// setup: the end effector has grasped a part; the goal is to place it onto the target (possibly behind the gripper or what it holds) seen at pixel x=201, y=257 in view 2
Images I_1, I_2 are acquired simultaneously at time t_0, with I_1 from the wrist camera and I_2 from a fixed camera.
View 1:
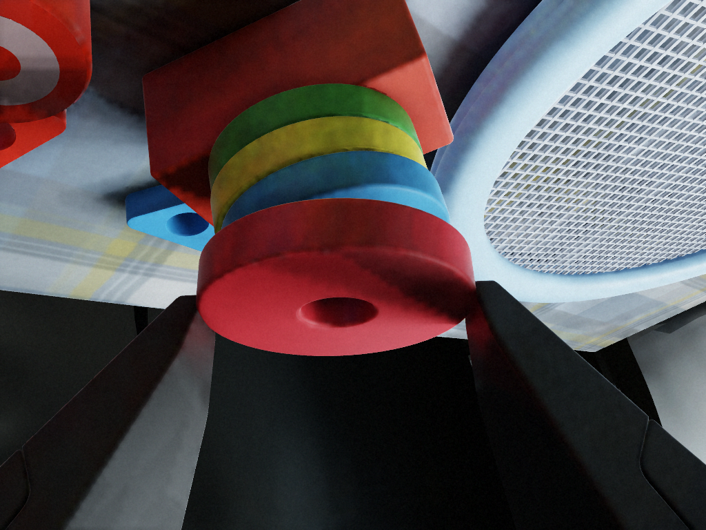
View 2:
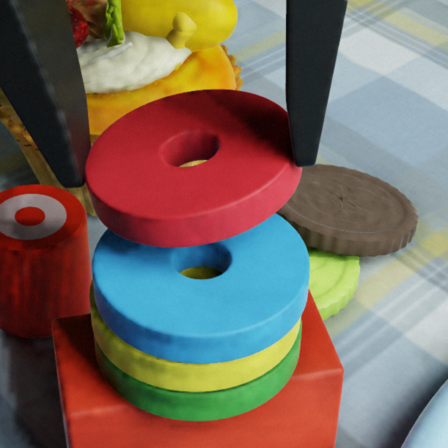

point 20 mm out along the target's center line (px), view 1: (365,352)
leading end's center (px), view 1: (336,269)
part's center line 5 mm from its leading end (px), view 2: (192,159)
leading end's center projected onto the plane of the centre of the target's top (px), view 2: (196,215)
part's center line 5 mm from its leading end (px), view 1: (337,296)
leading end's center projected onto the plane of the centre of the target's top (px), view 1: (324,221)
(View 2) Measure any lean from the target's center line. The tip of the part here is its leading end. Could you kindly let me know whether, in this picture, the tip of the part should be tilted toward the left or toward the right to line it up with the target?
The tip should be tilted toward the left.
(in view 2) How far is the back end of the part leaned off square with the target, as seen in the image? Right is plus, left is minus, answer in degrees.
-11°
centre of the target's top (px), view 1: (341,256)
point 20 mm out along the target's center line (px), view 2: (201,178)
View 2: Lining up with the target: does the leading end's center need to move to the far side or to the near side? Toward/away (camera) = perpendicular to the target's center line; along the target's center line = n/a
near side
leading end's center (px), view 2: (196,178)
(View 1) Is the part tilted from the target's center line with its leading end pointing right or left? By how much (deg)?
11° right
